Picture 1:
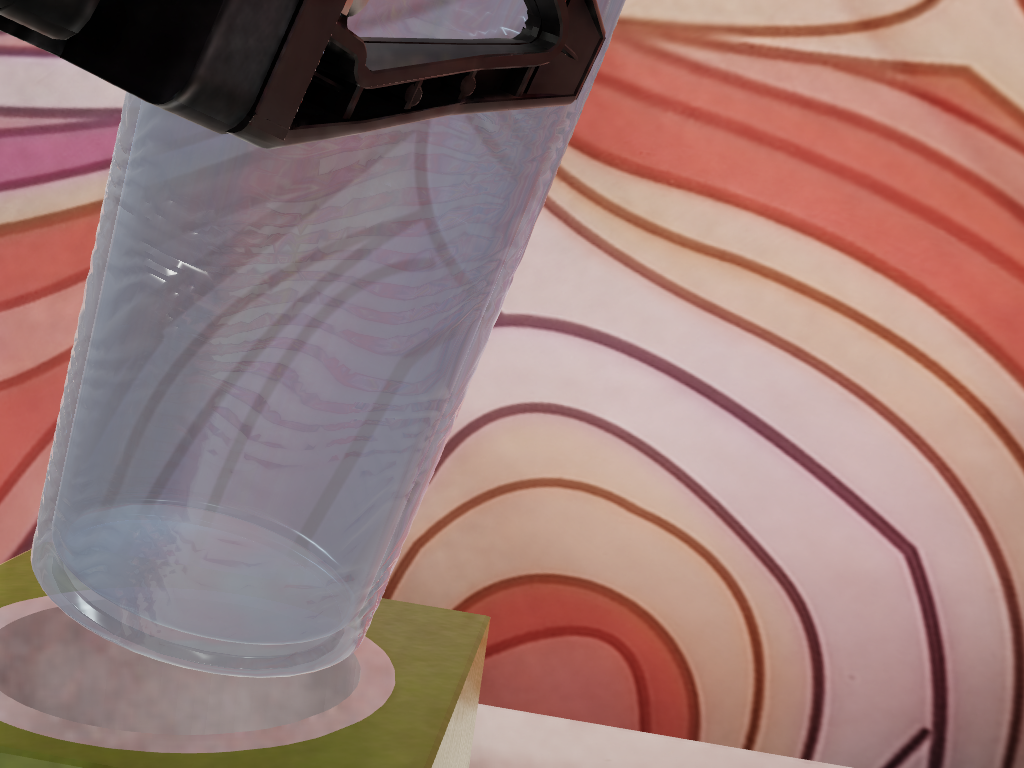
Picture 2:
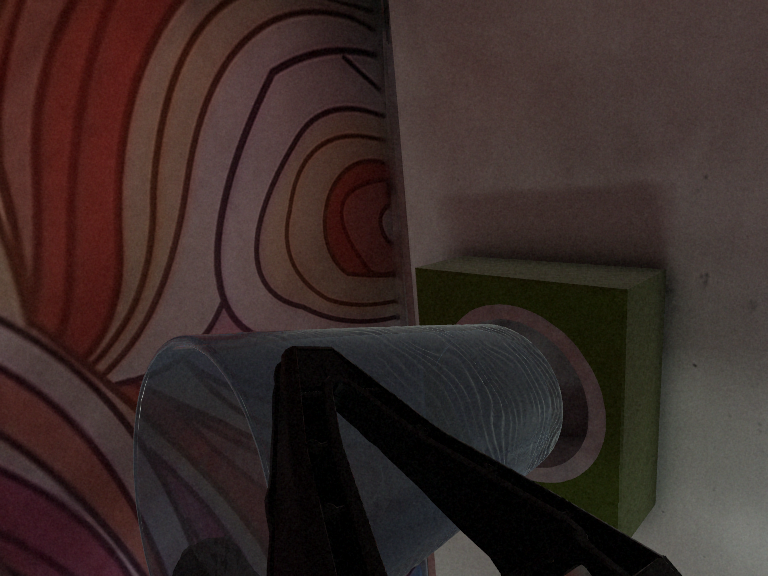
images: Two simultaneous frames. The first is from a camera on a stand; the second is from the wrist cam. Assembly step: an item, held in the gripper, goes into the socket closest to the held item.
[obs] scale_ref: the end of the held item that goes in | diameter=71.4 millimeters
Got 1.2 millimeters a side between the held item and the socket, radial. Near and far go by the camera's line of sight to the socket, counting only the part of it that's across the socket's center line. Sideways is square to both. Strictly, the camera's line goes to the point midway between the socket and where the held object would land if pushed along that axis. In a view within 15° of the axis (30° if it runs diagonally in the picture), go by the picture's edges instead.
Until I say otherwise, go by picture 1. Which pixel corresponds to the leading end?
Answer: (204, 590)
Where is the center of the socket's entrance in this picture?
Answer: (178, 656)
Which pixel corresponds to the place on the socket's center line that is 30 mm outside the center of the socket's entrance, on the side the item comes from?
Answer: (194, 512)
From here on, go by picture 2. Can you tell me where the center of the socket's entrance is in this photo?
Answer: (512, 393)
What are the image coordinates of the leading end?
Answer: (492, 396)
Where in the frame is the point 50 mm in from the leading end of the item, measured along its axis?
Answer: (424, 421)
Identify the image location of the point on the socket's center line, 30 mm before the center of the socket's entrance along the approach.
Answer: (473, 417)
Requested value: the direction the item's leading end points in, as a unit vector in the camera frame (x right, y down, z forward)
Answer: [0.69, -0.02, 0.72]
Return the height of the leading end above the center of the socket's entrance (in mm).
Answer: 14.0 mm
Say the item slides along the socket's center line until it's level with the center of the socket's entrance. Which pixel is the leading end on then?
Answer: (509, 386)
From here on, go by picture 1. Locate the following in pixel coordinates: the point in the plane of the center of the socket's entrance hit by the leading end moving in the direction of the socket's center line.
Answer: (196, 656)
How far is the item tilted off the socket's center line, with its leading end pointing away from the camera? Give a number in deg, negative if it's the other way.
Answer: 8
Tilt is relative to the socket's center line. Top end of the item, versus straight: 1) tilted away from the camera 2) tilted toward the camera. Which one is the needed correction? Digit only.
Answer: 1
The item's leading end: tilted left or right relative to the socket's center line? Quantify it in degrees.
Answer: left, 9°
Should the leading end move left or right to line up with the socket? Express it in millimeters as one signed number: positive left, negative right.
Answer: 3.6
